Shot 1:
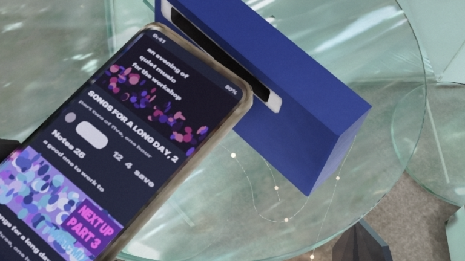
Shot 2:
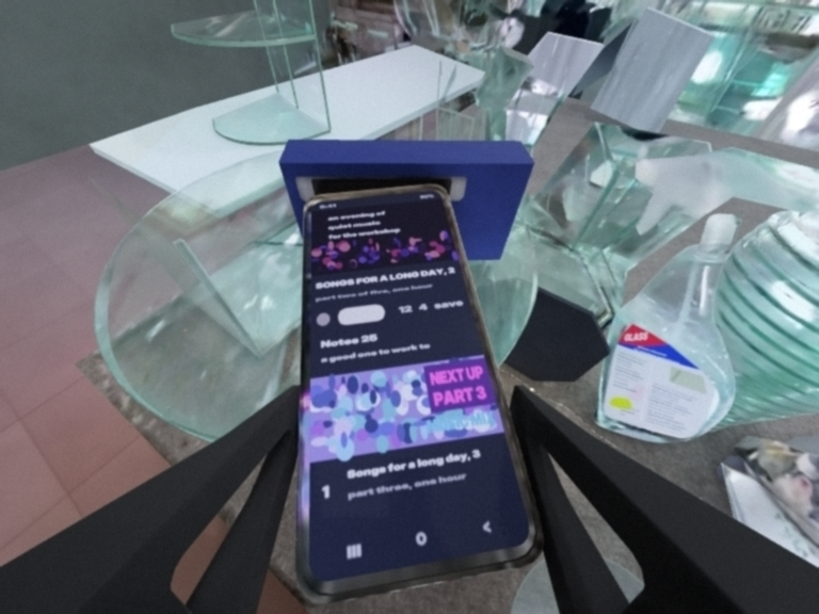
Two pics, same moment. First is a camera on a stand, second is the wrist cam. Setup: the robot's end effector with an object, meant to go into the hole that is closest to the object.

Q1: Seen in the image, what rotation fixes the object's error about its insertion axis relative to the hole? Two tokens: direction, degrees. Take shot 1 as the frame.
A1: clockwise 2.5
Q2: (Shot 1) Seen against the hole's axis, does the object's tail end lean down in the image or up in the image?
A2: down
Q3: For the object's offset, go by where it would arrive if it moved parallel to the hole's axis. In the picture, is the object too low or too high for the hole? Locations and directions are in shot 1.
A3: It's too high in the picture.
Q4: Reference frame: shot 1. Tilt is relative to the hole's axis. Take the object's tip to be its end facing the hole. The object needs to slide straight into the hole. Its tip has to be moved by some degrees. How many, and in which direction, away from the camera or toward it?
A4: 7.4 degrees, away from the camera.
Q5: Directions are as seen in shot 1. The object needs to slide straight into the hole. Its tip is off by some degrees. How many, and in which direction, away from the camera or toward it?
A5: 7.4 degrees, toward the camera.
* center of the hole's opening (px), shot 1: (218, 54)
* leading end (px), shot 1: (205, 56)
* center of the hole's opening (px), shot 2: (382, 189)
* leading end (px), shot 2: (376, 196)
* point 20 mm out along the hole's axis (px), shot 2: (383, 211)
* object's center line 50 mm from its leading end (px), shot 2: (386, 276)
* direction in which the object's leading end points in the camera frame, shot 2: [-0.14, -0.88, 0.45]
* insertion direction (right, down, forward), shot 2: [-0.06, -0.78, 0.62]
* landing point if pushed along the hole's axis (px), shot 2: (376, 190)
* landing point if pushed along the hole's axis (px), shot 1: (213, 51)
